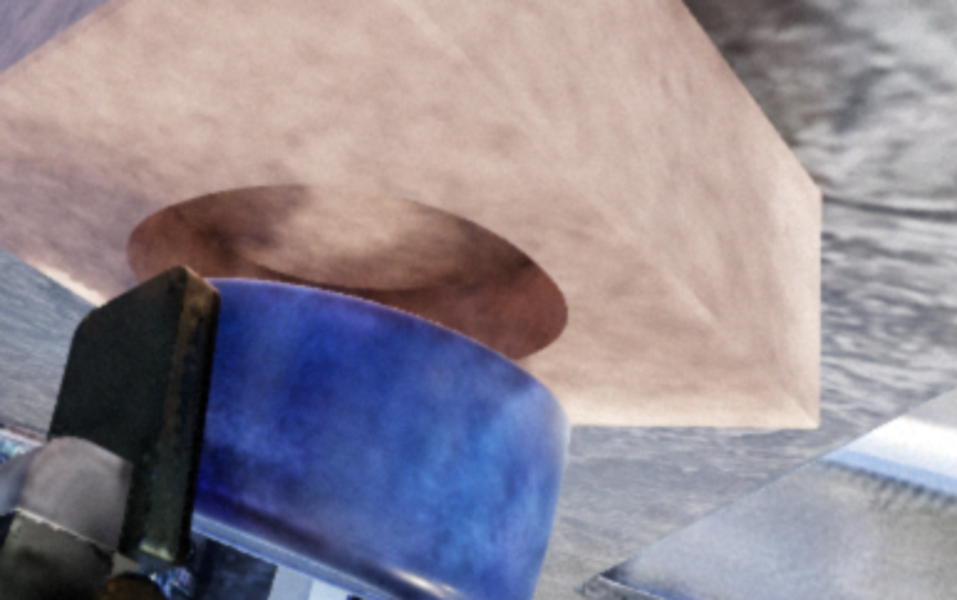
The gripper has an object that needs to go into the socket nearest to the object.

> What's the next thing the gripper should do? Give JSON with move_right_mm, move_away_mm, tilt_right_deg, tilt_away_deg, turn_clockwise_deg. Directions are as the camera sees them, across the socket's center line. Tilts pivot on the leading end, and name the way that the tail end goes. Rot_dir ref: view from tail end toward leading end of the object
{"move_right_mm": -3.7, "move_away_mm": 3.2, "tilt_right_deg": 3, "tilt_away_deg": -5, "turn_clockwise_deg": 0}

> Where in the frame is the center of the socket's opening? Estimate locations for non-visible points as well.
[321, 294]

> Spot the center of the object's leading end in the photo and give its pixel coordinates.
[328, 356]

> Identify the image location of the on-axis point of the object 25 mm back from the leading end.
[269, 519]

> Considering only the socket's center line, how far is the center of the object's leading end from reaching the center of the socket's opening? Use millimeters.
10.9 mm

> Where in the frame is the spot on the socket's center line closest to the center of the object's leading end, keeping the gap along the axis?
[302, 355]

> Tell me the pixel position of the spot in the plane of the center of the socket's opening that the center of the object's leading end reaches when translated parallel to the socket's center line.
[346, 293]
